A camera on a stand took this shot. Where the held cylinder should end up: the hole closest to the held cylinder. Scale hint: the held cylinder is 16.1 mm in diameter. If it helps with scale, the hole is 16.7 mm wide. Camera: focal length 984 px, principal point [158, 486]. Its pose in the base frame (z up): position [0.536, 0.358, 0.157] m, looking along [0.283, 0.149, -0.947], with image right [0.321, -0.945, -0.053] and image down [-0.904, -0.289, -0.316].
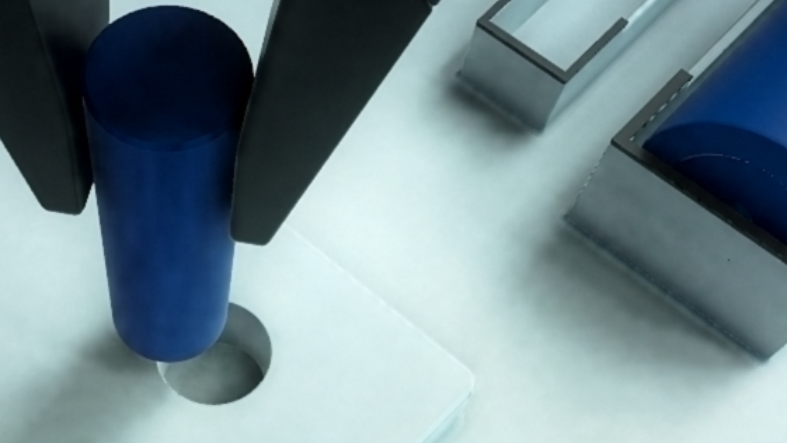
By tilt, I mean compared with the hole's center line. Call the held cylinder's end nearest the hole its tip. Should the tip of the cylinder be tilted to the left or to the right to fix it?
The tip should be tilted to the right.
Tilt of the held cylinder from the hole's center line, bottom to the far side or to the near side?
Far side
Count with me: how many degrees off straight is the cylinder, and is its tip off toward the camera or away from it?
2.4 degrees, away from the camera.
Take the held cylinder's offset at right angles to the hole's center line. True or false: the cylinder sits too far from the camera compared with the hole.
True
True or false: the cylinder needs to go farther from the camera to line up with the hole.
False
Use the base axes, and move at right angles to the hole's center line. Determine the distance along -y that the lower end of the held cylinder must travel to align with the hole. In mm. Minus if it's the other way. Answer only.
+6.6
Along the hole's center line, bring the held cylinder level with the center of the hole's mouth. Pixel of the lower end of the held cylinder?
[171, 337]
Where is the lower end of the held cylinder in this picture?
[169, 310]
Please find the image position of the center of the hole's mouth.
[213, 351]
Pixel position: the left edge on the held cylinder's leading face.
[112, 312]
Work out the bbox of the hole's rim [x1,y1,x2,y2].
[156, 300, 270, 403]
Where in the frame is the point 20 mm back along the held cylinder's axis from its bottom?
[168, 236]
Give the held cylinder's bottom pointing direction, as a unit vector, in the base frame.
[0.03, 0.05, -1.00]
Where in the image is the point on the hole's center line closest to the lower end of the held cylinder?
[213, 325]
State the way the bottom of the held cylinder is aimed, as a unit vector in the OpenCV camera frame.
[0.02, 0.28, 0.96]
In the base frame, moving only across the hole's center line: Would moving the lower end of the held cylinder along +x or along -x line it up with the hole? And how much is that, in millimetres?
0.4 mm -x
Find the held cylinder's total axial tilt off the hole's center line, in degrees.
3.2
